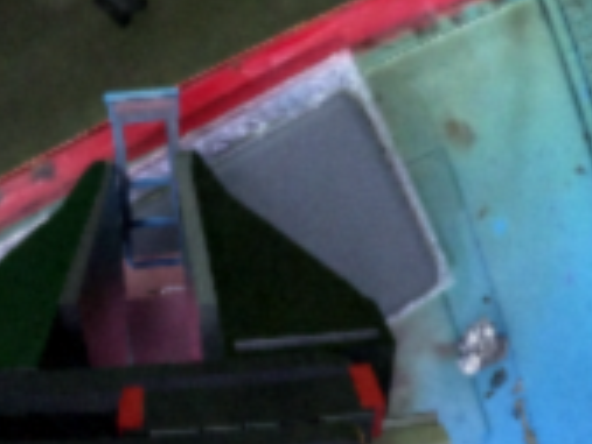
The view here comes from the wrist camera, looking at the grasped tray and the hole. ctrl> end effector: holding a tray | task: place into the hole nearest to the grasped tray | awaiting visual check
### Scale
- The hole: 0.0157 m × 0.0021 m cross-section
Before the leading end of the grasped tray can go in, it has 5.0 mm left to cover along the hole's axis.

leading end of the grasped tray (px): [157, 266]
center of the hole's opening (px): [184, 288]
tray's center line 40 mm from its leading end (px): [142, 100]
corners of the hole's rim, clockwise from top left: [151, 290], [216, 283], [217, 285], [151, 292]
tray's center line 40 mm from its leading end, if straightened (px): [142, 98]
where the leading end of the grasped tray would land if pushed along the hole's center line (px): [159, 286]

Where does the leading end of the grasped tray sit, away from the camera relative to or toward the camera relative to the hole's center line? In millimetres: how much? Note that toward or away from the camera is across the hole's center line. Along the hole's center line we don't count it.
Unclear from this view: somewhere between 2 mm toward and 12 mm away. I'd look again from closer, or from another side.

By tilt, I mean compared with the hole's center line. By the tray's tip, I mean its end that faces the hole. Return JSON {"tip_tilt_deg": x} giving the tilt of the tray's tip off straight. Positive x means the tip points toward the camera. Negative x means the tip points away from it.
{"tip_tilt_deg": -9}
